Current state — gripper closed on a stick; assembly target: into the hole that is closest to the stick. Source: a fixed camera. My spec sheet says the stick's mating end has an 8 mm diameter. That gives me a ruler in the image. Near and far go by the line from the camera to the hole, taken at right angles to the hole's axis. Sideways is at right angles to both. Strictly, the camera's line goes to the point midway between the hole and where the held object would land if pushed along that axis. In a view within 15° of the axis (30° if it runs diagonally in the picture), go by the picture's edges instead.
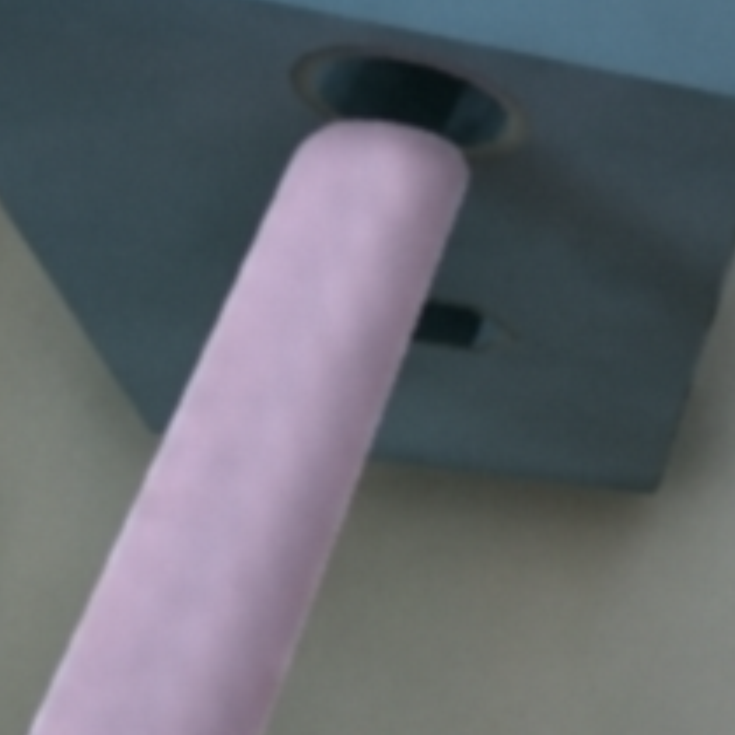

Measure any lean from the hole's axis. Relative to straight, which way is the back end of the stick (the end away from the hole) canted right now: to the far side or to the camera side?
Far side
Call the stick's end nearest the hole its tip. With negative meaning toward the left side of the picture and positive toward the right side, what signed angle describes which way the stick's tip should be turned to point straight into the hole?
+4°
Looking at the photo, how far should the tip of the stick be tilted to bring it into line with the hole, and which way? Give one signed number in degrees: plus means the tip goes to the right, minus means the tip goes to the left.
4°
